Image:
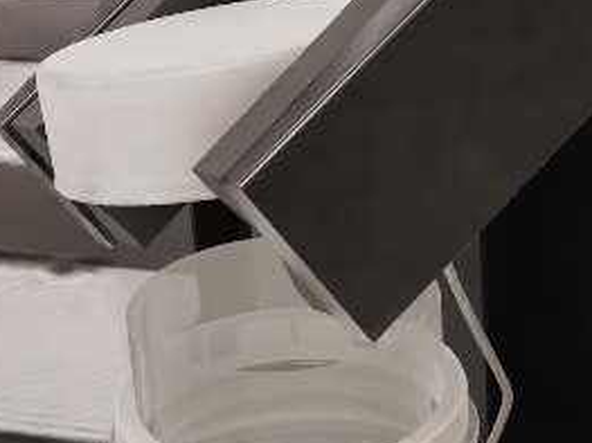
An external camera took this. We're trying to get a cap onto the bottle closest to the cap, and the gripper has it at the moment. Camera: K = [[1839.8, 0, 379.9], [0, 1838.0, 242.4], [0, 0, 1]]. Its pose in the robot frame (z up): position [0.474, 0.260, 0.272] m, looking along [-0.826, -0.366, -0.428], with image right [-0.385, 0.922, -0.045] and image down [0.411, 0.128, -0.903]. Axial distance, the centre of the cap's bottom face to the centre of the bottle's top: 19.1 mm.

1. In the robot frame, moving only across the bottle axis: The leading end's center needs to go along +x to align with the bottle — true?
no
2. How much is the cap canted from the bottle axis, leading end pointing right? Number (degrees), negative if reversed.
6.1
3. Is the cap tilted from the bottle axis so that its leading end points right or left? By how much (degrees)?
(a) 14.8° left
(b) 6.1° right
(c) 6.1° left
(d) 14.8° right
b
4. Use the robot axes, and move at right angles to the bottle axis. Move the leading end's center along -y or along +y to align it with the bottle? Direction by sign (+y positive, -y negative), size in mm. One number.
1.5
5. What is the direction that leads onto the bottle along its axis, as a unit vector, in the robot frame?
[0.00, 0.00, -1.00]
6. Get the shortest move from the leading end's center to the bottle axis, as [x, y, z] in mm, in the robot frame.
[-2.5, 1.5, 0.0]
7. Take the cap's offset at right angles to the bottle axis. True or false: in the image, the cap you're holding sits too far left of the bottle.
True
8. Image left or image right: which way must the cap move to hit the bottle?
Image right
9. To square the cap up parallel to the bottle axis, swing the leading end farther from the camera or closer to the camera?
farther
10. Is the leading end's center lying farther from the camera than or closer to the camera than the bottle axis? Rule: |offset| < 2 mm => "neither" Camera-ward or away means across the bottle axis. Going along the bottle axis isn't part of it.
neither
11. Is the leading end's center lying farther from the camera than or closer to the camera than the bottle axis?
closer
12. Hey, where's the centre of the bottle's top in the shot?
[283, 301]
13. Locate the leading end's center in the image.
[247, 148]
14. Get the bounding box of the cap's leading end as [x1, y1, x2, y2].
[56, 98, 437, 205]
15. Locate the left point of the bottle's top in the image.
[123, 314]
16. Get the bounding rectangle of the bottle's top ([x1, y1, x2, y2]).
[126, 234, 441, 379]
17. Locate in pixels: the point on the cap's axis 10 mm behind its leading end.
[230, 55]
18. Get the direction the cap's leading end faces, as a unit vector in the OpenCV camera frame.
[0.16, 0.95, 0.27]
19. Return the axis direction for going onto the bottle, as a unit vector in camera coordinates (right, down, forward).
[0.04, 0.90, 0.43]
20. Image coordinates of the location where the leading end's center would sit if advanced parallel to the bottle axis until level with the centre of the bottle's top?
[261, 309]
